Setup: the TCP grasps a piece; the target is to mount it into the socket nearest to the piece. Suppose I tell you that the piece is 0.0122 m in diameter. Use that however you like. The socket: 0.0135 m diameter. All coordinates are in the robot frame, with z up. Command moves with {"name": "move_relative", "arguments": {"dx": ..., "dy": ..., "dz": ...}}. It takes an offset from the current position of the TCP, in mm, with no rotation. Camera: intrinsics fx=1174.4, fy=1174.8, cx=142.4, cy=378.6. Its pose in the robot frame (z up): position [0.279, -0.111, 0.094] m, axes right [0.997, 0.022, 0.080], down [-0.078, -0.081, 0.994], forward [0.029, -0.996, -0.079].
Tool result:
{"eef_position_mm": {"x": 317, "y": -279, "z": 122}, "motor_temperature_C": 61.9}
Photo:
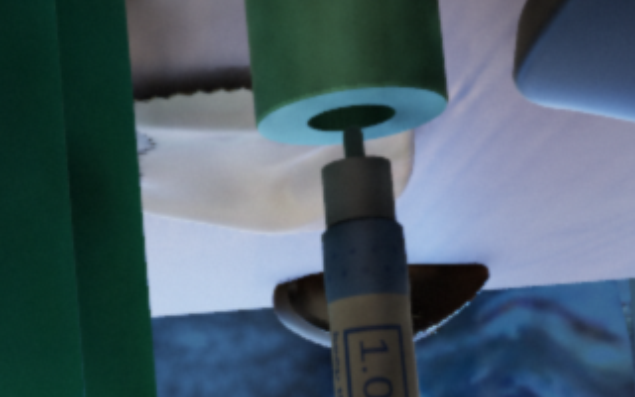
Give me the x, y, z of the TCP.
{"x": 317, "y": -279, "z": 122}
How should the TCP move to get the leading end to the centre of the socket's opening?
{"name": "move_relative", "arguments": {"dx": 1, "dy": -3, "dz": -2}}
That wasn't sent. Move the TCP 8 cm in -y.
{"name": "move_relative", "arguments": {"dx": 0, "dy": -80, "dz": 0}}
